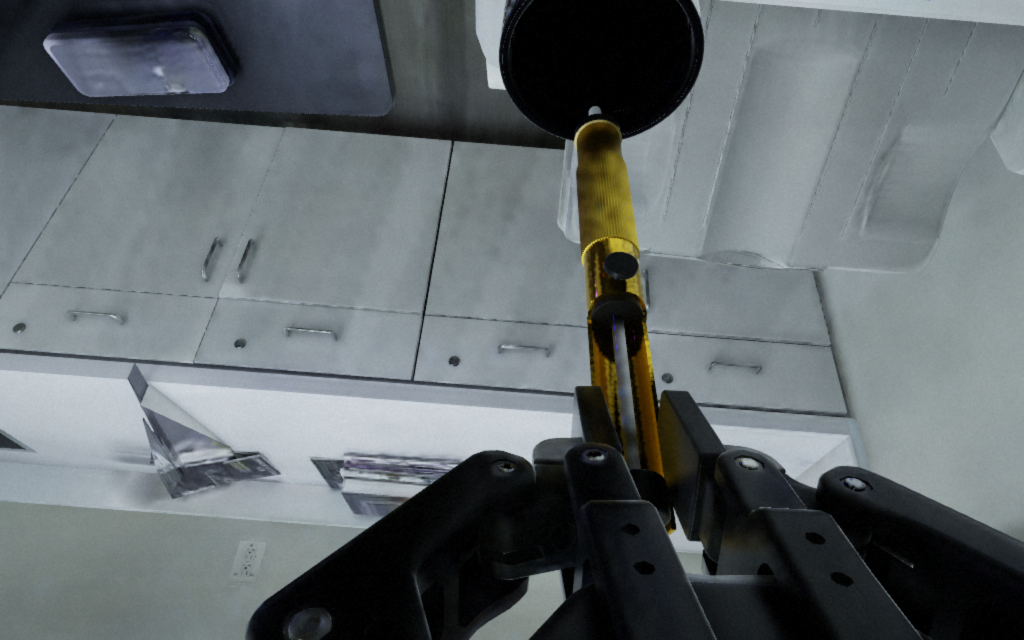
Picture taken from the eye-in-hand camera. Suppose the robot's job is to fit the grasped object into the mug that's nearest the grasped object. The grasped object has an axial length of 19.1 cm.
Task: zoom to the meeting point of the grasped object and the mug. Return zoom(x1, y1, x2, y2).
zoom(400, 0, 740, 340)
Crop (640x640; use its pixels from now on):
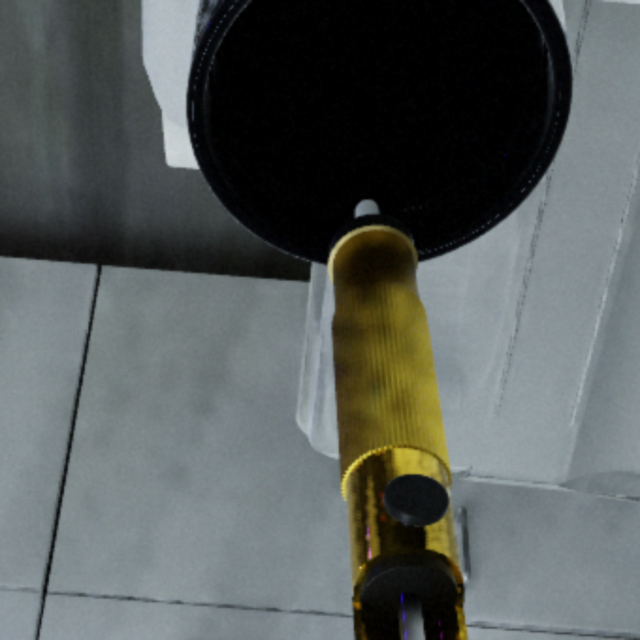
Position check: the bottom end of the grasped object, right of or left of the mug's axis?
Left
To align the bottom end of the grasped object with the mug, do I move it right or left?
Right
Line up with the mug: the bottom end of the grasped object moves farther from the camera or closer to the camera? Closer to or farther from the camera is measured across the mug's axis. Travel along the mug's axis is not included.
Closer
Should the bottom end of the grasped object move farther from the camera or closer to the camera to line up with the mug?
Closer
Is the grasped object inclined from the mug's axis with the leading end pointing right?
No
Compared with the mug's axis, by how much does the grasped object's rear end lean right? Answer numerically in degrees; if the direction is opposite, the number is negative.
3.3
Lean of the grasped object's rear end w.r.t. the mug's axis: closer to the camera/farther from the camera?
Closer
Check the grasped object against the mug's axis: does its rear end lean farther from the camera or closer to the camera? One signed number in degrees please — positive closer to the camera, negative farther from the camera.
7.5
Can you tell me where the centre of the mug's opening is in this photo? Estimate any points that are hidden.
(374, 122)
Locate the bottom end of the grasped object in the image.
(366, 209)
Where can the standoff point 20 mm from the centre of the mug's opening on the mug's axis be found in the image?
(374, 177)
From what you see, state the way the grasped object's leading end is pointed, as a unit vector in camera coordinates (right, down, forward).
[0.03, -0.75, 0.66]
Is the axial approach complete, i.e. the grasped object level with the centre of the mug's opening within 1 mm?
No
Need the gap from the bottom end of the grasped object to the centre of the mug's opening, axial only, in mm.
10.3 mm
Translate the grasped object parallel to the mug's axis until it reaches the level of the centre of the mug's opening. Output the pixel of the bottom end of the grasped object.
(366, 181)
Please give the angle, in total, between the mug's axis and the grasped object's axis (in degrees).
8.2°
